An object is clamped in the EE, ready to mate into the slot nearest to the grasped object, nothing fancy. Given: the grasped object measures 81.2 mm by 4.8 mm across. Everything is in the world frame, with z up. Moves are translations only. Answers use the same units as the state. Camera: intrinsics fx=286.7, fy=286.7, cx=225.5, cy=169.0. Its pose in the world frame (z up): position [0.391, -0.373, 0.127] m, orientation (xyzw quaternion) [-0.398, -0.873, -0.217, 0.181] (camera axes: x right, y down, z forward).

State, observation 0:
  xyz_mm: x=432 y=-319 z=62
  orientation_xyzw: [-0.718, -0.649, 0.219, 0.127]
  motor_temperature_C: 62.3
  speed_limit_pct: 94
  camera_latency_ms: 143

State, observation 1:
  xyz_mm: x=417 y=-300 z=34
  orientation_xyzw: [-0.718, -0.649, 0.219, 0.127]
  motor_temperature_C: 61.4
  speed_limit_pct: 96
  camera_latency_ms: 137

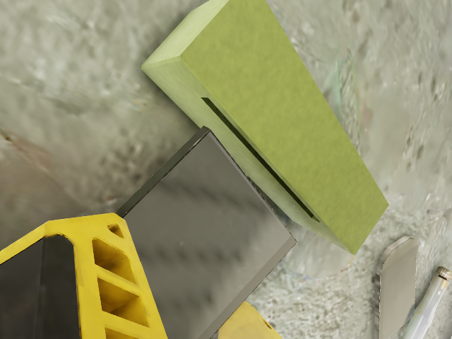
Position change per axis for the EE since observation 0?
x=-15 y=19 z=-28

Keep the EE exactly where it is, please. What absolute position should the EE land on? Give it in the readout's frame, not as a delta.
x=417 y=-300 z=34

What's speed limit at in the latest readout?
96%
